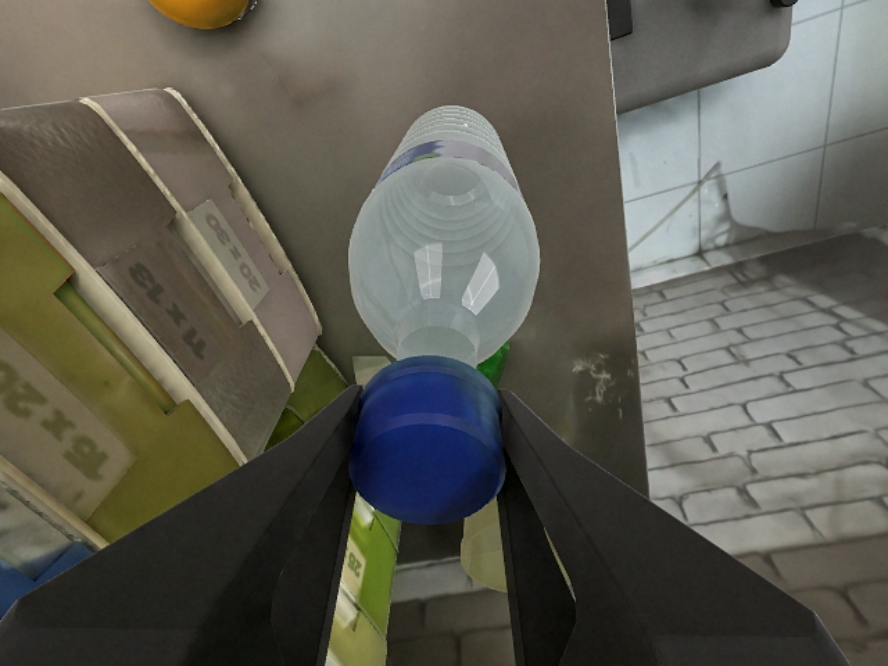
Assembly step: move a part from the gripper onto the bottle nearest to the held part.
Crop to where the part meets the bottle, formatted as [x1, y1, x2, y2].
[290, 230, 590, 530]
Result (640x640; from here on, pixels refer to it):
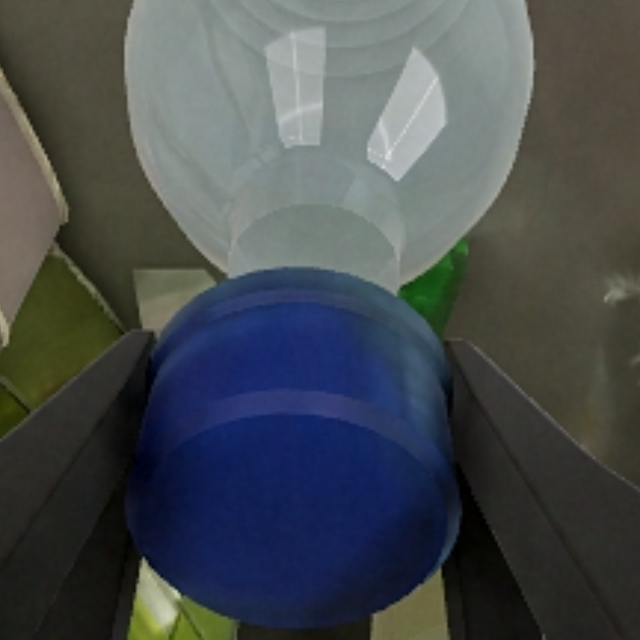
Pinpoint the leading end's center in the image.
(299, 393)
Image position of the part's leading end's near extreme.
(308, 267)
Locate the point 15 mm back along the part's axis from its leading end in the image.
(294, 491)
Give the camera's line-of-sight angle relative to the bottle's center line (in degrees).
36
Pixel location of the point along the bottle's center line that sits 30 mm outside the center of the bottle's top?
(303, 421)
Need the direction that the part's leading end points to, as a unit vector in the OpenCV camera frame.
[0.01, -0.51, 0.86]
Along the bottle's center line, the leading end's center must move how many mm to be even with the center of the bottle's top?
33.2 mm
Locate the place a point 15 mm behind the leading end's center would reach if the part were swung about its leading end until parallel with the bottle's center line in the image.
(291, 494)
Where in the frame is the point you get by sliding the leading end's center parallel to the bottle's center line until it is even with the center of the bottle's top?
(311, 235)
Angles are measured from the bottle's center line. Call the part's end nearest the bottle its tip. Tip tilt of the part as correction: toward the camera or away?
As correction, the tip should be tilted 2° toward the camera.
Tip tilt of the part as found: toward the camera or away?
As found, the tip is tilted 2° away from the camera.
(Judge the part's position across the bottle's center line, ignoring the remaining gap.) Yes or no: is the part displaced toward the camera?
Yes
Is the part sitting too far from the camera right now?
No
